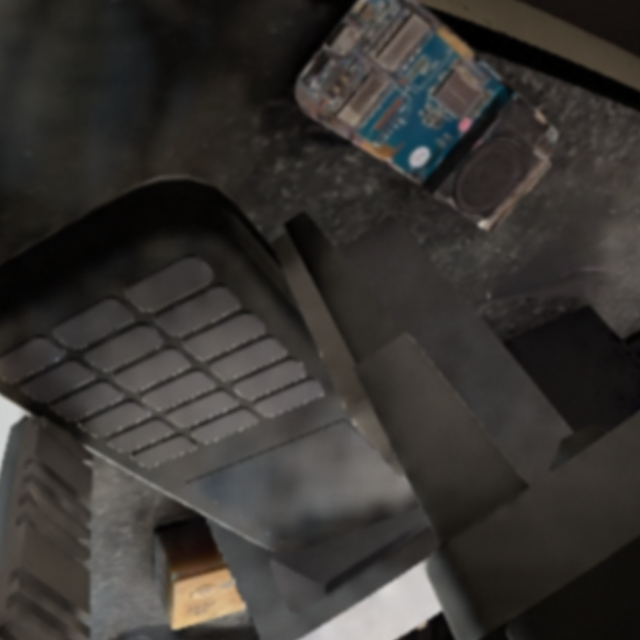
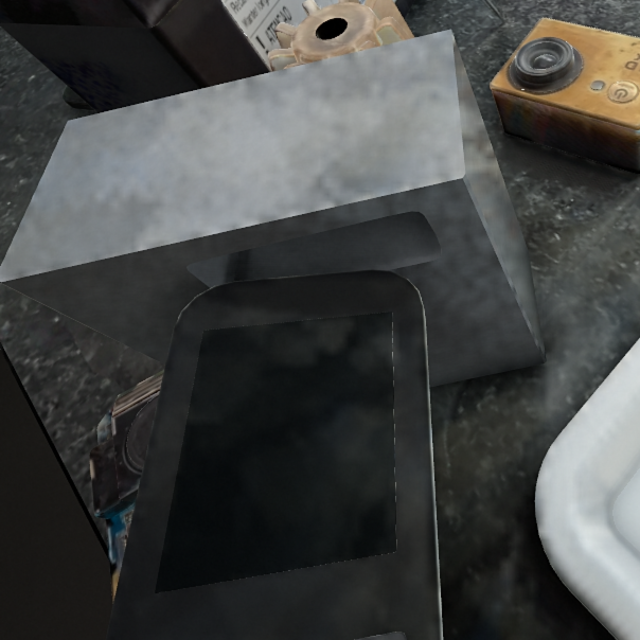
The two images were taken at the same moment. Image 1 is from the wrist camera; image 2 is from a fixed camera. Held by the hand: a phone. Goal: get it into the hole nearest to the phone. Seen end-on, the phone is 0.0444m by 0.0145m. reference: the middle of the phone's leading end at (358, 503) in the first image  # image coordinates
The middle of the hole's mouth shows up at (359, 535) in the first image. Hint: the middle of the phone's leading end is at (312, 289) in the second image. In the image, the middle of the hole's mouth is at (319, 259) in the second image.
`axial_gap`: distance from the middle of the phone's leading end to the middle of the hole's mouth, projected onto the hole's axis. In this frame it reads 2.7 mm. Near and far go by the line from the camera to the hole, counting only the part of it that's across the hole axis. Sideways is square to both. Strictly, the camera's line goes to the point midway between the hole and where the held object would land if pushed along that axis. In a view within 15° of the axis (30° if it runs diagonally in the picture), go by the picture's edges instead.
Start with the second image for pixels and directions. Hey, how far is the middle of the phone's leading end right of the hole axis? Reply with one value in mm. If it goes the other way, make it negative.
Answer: -0.7

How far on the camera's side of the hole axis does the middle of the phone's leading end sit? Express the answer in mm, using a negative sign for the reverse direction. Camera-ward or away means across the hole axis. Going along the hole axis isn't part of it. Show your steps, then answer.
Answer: The second image: leading end at (312, 289), hole at (319, 259)
The first image: leading end at (358, 503), hole at (359, 535)
Let g be the gap along the axis, d the offset away from the second image's camera, and s the offset to the right in the second image
s ≈ -0.7 mm
In the second image it looks 6.1 mm out along the axis: 0.84 g + 0.55 d = 6.1
In the first image it looks -6.0 mm across the axis (down is positive): -0.79 d + 0.62 s = -6.0
Solving: g = 2.6 mm, d = 7.0 mm
So: -7.0

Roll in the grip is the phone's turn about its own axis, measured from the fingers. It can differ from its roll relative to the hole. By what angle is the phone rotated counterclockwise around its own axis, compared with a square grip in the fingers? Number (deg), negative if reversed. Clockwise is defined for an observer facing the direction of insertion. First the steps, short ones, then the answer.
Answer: Across its leading end, its midline runs from (219, 296) to (400, 282)
Square in the fingers, that would run from (229, 306) to (396, 271)
So it's rolled about 14° clockwise
So: -14

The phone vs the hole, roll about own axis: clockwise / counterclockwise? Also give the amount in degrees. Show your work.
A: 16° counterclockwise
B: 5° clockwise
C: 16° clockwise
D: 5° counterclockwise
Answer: Across its leading end, its midline runs from (219, 296) to (400, 282)
Matched to the hole, that would run from (231, 308) to (395, 270)
So it's rolled about 16° clockwise
So: C

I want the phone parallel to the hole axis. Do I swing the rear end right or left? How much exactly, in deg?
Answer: 1° left

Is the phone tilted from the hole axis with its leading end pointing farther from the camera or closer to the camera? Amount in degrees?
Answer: 0°
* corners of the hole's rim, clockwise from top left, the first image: (263, 558), (424, 450), (461, 506), (292, 617)
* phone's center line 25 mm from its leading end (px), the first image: (314, 468)
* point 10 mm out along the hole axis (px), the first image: (343, 524)
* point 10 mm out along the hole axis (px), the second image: (315, 304)
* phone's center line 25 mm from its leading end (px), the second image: (303, 411)
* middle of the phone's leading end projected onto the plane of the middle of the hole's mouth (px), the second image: (313, 278)
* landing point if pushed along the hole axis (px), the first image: (362, 506)

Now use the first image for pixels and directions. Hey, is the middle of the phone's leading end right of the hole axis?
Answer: yes
